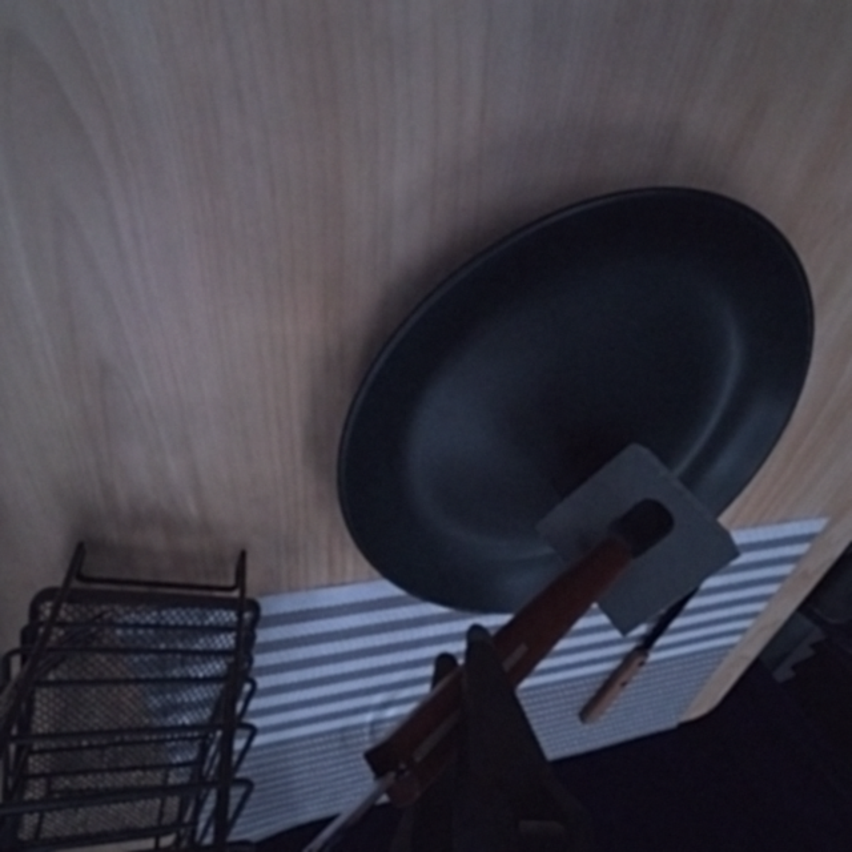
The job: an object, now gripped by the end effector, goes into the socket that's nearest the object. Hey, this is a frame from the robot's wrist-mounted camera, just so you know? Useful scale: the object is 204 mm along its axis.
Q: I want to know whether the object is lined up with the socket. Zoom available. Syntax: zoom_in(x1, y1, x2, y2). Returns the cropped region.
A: zoom_in(490, 460, 710, 680)
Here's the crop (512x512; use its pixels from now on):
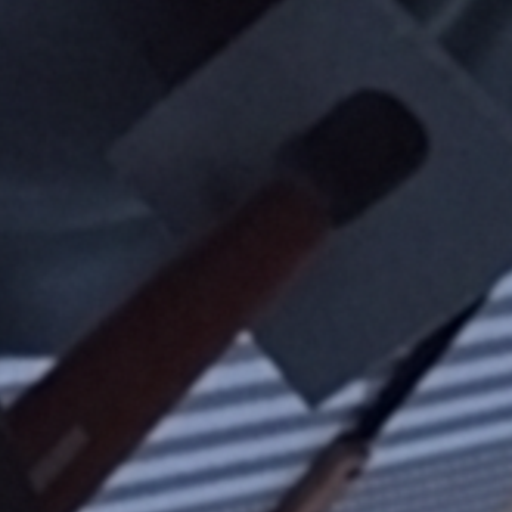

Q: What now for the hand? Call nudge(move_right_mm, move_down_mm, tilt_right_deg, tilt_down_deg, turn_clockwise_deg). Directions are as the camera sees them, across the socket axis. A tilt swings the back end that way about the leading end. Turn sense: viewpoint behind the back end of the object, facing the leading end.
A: nudge(9.5, -9.7, 15, -16, 0)

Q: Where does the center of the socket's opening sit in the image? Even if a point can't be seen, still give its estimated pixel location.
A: [350, 153]

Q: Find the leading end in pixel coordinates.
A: [276, 224]

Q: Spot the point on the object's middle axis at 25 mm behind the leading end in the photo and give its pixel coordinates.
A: [193, 306]

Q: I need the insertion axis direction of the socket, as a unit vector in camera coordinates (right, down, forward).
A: [0.48, 0.08, 0.88]

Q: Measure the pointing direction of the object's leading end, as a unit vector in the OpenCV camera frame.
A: [0.66, -0.21, 0.72]

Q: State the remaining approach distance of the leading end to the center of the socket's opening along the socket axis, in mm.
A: Can't tell exactly when looking along the axis: probably 0 to 13 mm. A look from the side would help.

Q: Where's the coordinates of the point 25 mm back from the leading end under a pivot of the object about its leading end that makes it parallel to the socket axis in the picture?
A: [242, 255]

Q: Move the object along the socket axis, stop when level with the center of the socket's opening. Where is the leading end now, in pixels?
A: [280, 221]
